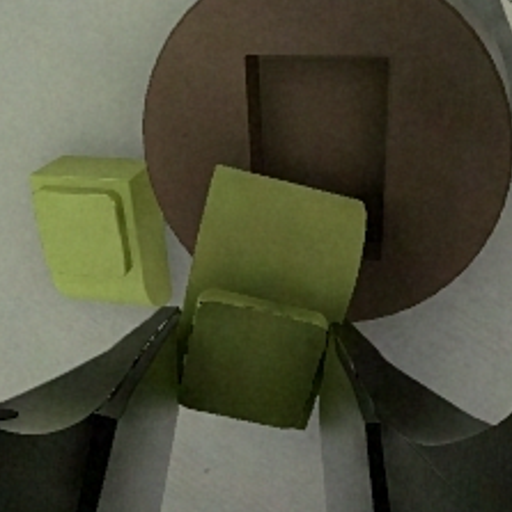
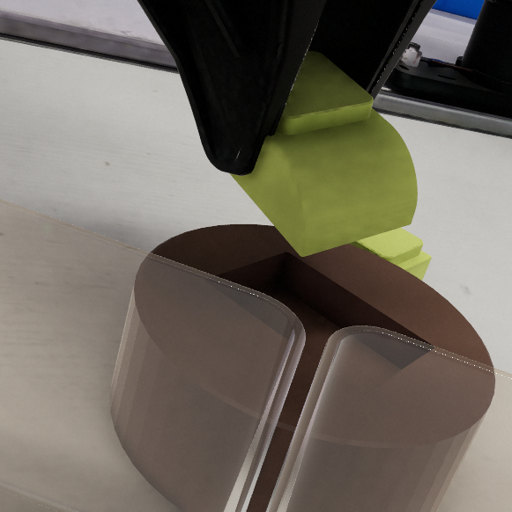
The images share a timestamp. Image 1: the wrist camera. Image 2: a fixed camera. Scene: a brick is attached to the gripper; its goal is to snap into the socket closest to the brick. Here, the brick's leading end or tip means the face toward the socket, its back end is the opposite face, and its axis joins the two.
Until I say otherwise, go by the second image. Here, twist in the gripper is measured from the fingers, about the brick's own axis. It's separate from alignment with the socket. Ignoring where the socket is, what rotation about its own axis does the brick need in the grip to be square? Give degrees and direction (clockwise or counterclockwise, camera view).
12° counterclockwise
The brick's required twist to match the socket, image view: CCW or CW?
CCW
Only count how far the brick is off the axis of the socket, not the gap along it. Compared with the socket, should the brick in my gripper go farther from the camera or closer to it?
It should go closer to the camera.
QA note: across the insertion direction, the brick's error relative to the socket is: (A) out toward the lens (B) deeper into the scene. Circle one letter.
B
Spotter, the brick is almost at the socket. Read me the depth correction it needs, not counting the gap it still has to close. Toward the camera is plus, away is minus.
+16.0 mm
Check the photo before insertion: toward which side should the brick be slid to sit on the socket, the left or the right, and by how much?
The right, 14.1 mm
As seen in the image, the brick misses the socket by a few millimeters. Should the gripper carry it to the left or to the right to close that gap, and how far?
To the right, 14.1 mm
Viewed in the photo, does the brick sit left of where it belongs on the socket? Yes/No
Yes
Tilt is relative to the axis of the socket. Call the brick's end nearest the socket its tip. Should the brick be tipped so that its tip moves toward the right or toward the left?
Its tip should move toward the left.
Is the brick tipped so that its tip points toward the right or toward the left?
Its tip points toward the right.
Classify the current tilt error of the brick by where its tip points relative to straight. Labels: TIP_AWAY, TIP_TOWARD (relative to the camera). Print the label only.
TIP_AWAY
